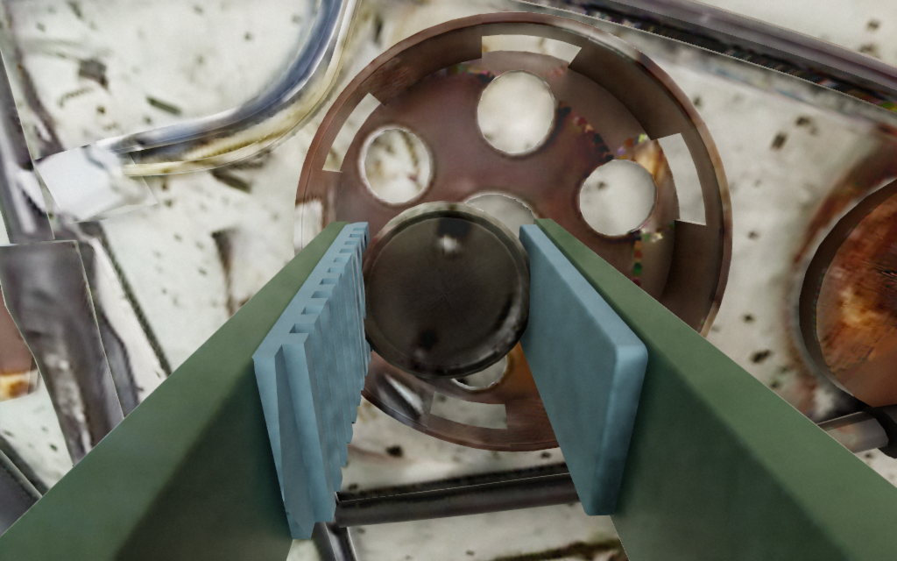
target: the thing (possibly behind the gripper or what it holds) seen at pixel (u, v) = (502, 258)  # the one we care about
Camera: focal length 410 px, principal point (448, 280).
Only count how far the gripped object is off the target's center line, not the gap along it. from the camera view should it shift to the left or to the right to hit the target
to the right
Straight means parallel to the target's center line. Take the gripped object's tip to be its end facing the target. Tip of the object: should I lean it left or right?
Right.
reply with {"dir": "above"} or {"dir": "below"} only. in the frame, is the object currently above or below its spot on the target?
{"dir": "below"}
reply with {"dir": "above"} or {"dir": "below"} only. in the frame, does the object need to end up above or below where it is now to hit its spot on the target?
{"dir": "above"}
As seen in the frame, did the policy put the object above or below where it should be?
Below
